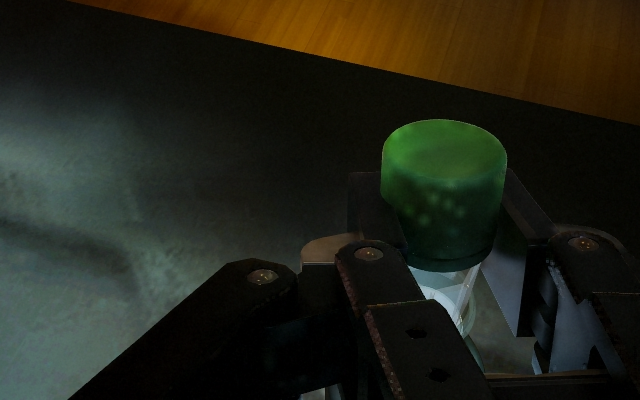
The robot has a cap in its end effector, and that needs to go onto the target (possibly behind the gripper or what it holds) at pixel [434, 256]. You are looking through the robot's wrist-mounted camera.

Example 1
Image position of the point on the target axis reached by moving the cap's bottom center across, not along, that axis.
(438, 242)
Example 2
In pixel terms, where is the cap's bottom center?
(435, 235)
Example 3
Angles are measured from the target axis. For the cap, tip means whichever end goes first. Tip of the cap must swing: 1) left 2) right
1
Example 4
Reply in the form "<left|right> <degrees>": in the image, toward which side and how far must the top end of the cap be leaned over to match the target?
right 6
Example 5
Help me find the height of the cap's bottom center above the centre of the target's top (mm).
6 mm
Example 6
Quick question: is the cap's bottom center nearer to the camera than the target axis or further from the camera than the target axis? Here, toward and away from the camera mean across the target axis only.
further
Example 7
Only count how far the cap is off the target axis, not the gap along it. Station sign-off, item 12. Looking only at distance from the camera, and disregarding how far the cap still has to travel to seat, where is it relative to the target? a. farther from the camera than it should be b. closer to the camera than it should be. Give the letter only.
a
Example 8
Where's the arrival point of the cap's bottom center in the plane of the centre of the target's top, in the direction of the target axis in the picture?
(432, 249)
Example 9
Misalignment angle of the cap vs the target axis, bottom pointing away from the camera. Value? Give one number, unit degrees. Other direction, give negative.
-16
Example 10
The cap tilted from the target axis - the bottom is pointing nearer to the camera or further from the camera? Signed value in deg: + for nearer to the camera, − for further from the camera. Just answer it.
16
